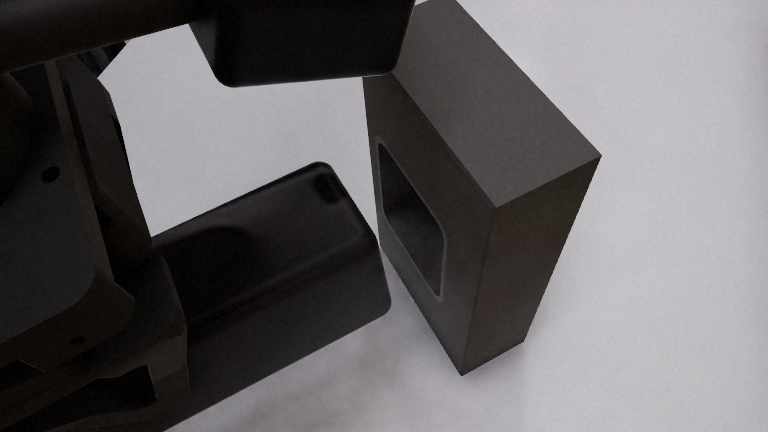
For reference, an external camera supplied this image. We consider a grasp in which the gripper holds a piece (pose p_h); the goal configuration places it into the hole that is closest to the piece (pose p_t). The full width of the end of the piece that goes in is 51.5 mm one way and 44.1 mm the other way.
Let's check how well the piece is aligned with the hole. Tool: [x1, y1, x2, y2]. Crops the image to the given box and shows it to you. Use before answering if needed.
[140, 0, 520, 380]
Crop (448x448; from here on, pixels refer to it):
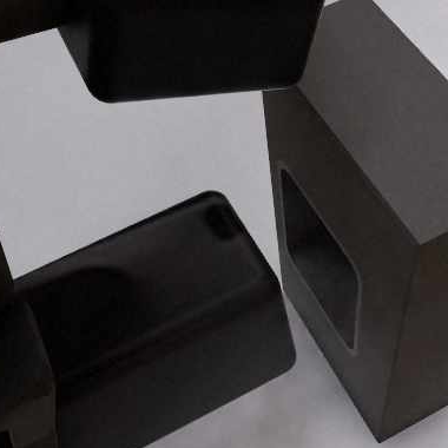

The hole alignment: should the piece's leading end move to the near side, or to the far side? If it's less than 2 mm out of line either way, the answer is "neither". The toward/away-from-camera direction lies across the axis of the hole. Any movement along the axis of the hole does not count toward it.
far side

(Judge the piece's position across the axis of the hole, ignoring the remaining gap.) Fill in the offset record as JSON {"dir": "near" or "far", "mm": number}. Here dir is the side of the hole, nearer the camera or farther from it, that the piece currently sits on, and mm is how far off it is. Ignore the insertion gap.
{"dir": "near", "mm": 12}

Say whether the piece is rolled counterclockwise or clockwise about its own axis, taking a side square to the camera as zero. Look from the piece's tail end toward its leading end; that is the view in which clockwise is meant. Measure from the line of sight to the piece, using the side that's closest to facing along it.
counterclockwise

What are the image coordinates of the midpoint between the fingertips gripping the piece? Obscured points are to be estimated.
(17, 409)

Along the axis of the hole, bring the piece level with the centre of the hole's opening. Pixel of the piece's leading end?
(321, 247)

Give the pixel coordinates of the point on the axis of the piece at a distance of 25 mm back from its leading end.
(187, 313)

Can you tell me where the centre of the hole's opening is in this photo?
(318, 262)

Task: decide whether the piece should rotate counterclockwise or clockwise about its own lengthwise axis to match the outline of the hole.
clockwise

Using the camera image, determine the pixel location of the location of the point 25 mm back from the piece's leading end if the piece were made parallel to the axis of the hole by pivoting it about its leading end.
(186, 312)

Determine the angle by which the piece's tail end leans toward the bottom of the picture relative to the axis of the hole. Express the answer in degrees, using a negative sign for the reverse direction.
+0.8

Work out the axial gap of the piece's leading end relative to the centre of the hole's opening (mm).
21

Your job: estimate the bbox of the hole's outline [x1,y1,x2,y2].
[279, 160, 359, 355]

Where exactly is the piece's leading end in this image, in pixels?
(261, 276)

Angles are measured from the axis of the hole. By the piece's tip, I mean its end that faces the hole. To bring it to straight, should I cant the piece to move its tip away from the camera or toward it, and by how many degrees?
Tip away from the camera, 1.5°

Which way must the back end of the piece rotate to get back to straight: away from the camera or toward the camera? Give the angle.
Toward the camera, 1.5°

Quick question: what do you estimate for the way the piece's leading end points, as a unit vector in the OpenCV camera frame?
[0.88, -0.44, 0.19]
